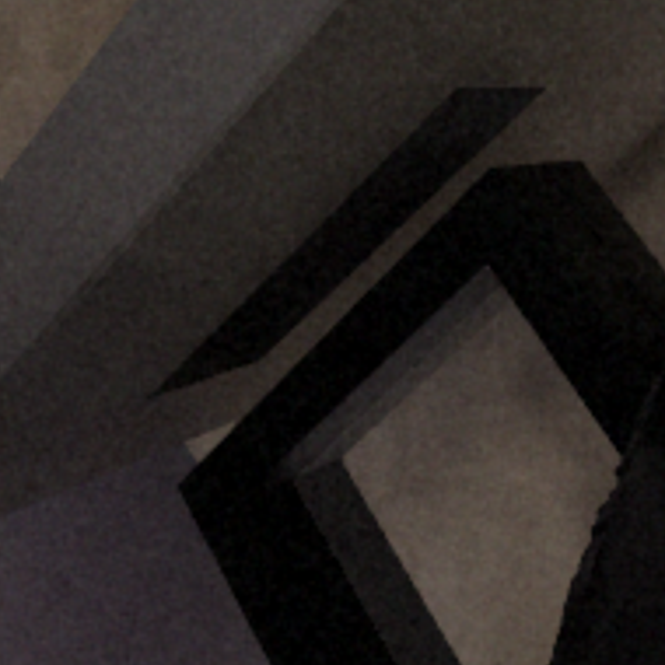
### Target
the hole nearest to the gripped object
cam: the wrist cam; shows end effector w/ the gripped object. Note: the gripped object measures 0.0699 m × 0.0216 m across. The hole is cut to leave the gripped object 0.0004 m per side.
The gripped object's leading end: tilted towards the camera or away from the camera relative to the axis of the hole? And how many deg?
Away, 3.5°

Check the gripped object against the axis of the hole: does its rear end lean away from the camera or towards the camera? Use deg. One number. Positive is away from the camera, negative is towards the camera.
-3.5

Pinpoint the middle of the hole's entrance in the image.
(340, 248)

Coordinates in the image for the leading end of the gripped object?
(371, 326)

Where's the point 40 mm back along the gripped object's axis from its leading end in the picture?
(539, 595)

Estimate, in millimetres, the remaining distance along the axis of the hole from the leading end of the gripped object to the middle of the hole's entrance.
12.3 mm

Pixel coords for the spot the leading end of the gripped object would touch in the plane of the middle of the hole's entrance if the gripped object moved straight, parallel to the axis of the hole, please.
(324, 251)
